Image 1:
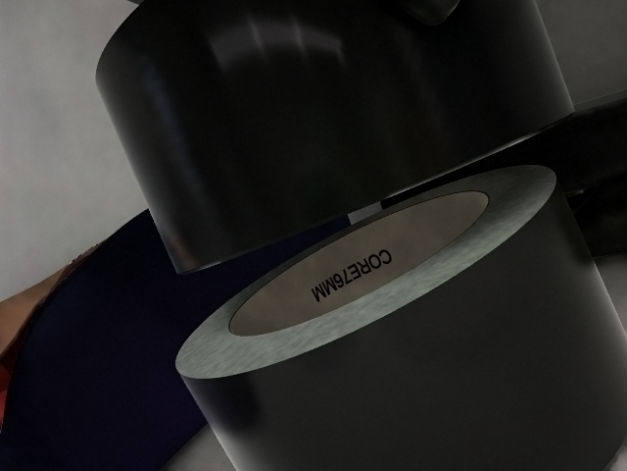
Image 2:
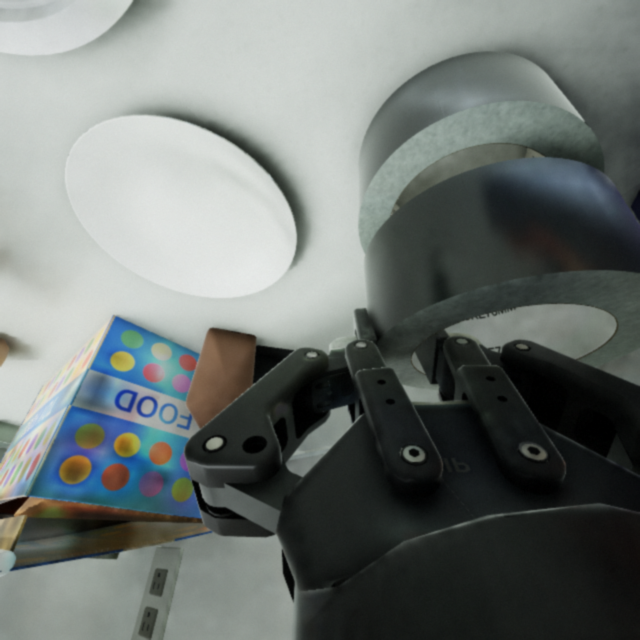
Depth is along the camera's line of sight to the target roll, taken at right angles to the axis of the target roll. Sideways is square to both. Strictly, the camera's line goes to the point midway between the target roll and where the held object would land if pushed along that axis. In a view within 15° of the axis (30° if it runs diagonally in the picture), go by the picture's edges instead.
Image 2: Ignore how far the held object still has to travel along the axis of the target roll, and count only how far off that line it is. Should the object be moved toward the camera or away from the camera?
toward the camera
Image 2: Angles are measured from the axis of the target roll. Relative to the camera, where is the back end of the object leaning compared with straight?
Away from the camera
